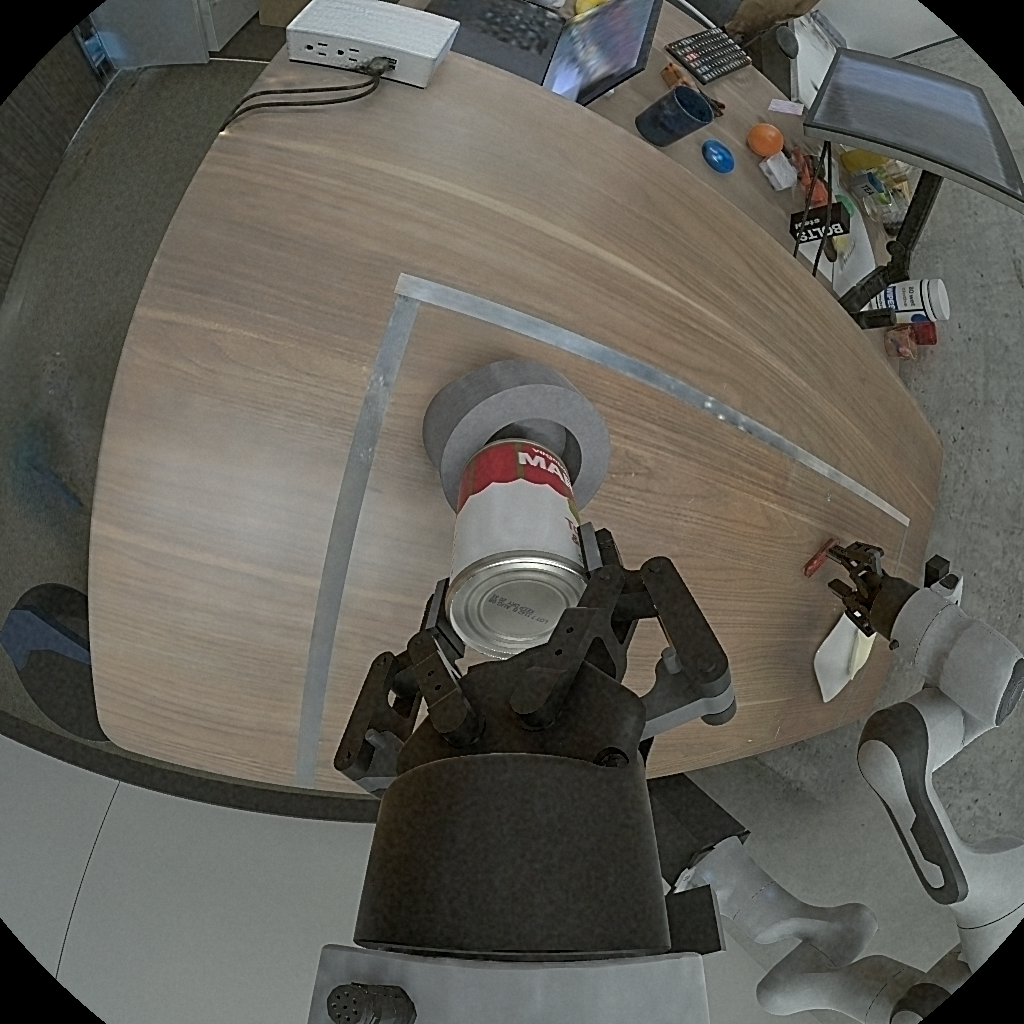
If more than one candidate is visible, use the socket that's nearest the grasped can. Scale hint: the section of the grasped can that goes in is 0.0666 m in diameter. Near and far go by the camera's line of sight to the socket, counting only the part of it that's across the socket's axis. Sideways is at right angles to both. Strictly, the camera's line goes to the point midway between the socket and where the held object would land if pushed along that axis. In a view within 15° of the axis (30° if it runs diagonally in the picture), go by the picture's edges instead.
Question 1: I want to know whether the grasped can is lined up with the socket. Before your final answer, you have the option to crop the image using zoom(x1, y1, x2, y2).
zoom(340, 340, 710, 710)
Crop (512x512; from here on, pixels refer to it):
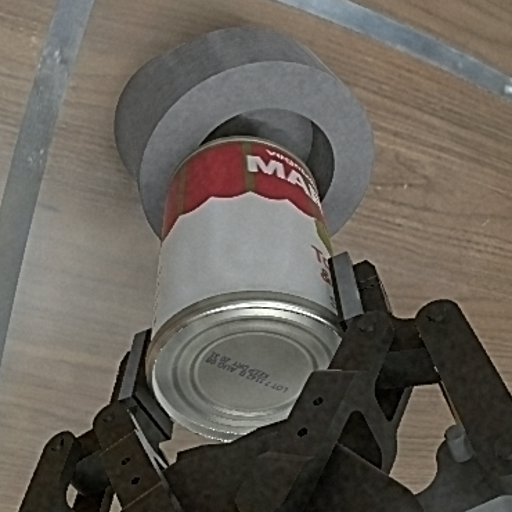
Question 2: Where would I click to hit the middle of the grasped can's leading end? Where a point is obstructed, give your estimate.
(241, 203)
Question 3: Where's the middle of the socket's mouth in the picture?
(262, 177)
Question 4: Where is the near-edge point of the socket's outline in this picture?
(233, 116)
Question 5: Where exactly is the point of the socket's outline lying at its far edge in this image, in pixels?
(287, 230)
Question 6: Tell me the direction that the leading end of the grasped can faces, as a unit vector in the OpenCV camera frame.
[-0.03, -0.58, 0.81]
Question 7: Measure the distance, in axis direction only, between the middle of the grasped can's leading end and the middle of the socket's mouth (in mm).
7.8
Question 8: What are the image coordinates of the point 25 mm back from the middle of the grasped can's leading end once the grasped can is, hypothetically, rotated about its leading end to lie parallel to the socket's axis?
(256, 237)
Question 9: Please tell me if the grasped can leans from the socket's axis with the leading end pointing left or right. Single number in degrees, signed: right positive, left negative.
10
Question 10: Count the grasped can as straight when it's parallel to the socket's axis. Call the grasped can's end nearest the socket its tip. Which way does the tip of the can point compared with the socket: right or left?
Right
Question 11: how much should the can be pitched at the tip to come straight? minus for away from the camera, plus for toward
+6°
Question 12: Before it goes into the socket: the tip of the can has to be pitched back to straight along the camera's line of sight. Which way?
Toward the lens
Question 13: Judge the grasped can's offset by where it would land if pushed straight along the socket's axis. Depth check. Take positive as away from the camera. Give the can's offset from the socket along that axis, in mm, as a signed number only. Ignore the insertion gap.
+2.0
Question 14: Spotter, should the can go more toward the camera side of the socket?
Yes
